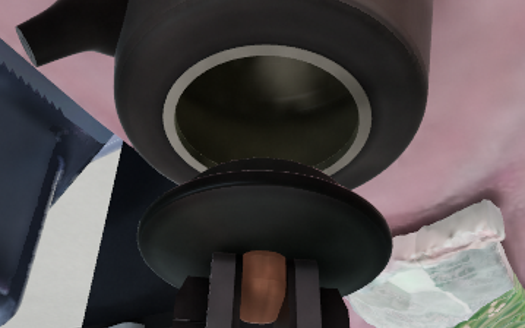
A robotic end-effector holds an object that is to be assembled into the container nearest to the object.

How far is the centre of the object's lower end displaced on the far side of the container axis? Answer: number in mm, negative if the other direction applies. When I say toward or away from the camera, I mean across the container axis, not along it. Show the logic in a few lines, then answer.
Leading end at [263, 210], container at [265, 128]
Gap along the axis ≈ 29.9 mm
Pushed straight in, it lands at [267, 122]
Its miss has a component of 6.8 px to the near side
Scale that way ≈ 2.46 px/mm
Offset = 6.8 / 2.46 = 2.8 mm
So: -2.8

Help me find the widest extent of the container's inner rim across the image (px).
185

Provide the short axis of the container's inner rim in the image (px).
128

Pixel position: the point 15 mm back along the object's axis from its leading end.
[261, 263]
